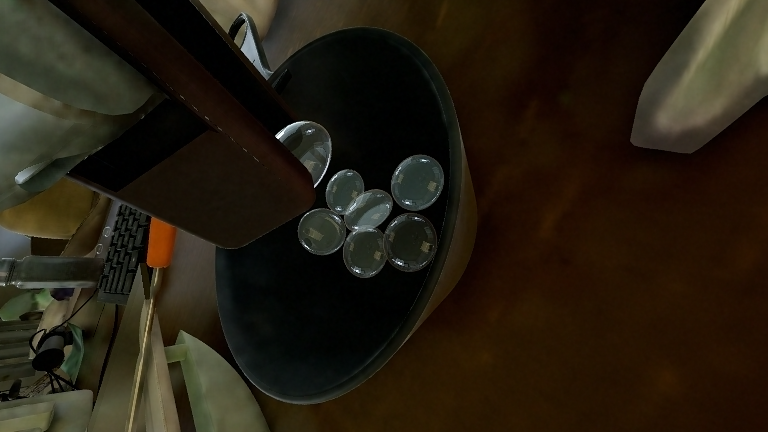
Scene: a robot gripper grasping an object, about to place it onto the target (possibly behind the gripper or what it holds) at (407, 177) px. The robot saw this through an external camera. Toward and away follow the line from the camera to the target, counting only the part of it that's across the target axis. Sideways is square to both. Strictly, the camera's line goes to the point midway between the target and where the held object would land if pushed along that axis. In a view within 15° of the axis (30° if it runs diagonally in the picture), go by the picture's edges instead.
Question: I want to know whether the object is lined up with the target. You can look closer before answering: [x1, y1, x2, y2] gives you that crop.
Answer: [220, 60, 430, 270]
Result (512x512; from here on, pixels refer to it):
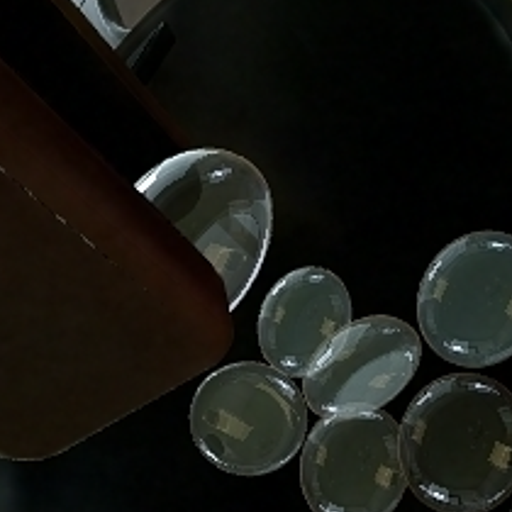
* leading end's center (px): [214, 267]
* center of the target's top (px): [457, 286]
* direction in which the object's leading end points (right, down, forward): [0.57, 0.37, 0.73]
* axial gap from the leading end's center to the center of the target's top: 32.8 mm
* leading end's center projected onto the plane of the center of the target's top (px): [416, 348]
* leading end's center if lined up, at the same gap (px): [266, 175]

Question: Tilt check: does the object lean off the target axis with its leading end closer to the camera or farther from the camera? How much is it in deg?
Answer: closer, 5°

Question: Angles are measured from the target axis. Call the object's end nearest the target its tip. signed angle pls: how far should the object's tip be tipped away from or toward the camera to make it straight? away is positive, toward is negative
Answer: +5°

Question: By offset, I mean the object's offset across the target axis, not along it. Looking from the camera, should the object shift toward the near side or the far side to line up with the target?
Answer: Near side

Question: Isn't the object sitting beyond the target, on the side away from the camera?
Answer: Yes

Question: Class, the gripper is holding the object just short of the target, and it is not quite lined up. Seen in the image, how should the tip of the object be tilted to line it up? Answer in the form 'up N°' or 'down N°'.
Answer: up 10°

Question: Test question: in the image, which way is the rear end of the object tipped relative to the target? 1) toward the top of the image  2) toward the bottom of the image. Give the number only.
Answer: 1

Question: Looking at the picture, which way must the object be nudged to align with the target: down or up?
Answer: Up
